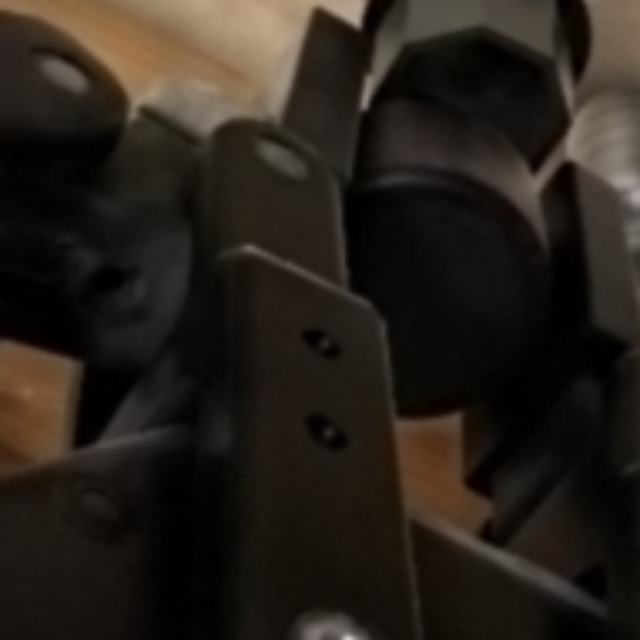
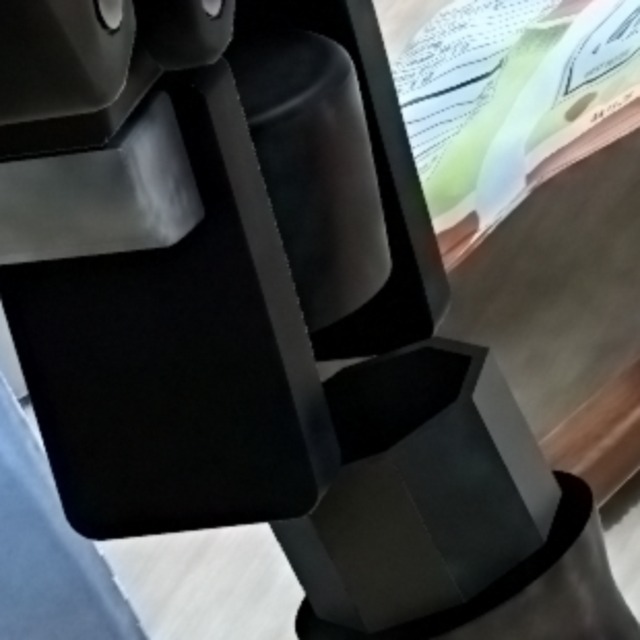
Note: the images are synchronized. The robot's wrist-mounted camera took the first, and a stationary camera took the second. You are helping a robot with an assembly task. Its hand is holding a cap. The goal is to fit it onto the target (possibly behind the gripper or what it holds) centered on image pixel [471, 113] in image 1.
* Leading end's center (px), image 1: (412, 219)
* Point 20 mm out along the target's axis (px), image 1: (467, 231)
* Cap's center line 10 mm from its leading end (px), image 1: (412, 263)
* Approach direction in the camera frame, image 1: [0.05, -0.66, 0.75]
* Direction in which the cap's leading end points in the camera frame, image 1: [0.01, -0.47, 0.88]
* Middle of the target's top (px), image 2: (366, 411)
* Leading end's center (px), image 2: (229, 296)
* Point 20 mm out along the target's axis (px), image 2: (258, 202)
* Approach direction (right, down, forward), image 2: [0.43, 0.83, 0.35]
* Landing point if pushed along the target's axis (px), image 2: (294, 421)
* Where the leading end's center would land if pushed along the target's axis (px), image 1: (418, 150)

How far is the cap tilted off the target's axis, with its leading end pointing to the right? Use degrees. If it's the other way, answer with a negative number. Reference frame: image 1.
-2

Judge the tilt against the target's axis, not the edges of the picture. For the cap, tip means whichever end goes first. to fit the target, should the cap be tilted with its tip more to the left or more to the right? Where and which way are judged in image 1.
right

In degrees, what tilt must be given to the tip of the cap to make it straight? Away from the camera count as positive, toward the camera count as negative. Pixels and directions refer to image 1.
-13°

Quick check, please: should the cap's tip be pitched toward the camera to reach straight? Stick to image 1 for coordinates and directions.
Yes

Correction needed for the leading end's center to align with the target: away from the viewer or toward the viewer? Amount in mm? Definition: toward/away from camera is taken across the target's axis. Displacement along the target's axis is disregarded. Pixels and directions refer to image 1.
5.3 mm toward

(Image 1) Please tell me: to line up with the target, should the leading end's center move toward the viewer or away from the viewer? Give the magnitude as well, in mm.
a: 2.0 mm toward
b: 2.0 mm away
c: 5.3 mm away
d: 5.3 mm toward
d
